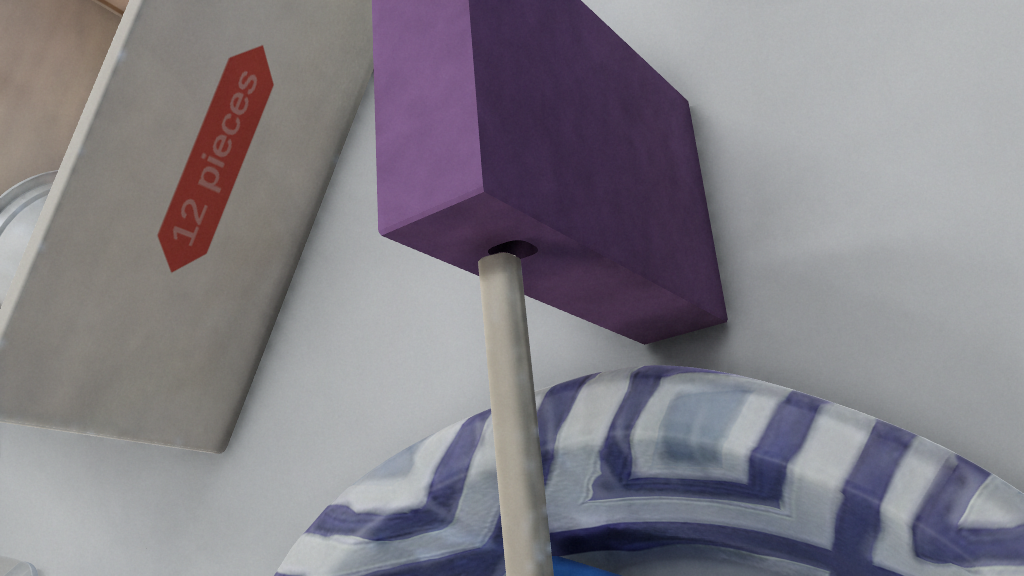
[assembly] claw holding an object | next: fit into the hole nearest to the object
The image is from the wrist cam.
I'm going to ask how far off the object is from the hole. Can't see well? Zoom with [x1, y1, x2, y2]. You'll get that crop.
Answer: [310, 150, 610, 450]
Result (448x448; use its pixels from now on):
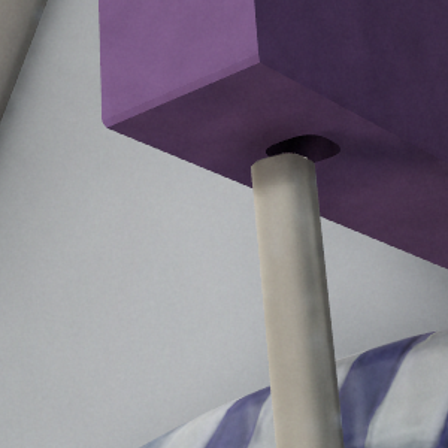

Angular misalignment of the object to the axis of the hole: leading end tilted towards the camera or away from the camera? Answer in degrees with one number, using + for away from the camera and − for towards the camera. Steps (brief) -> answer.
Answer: Leading end at [282, 162]
10 mm back along its center line: [293, 272]
If it were straight, that would be at [291, 270]
The difference has a component of 2.5 px away from the camera
At about 3.7 px/mm, that's 2.5 / 3.7 = 0.7 mm
Its back end leans asin(0.7 / 10) = 4° that way, so its leading end points towards the camera
Final answer: -4

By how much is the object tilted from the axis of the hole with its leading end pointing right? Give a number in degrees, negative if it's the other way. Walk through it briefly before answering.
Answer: Leading end at [282, 162]
10 mm back along its center line: [293, 272]
If it were straight, that would be at [291, 270]
The difference has a component of 1.6 px right
At about 11.71 px/mm, that's 1.6 / 11.71 = 0.1 mm
Its back end leans asin(0.1 / 10) = 1° that way, so its leading end points left
Final answer: -1

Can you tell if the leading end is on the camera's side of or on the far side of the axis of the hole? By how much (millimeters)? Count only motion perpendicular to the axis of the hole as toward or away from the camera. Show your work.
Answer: Leading end at [282, 162], hole at [303, 150]
Gap along the axis ≈ 2.4 mm
Pushed straight in, it lands at [280, 137]
Its miss has a component of 14.8 px towards the camera
Scale that way ≈ 4.53 px/mm
Offset = 14.8 / 4.53 = 3.3 mm
Final answer: 3.3 mm to the camera's side
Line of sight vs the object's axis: 71°
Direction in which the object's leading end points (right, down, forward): [-0.10, -0.95, 0.30]
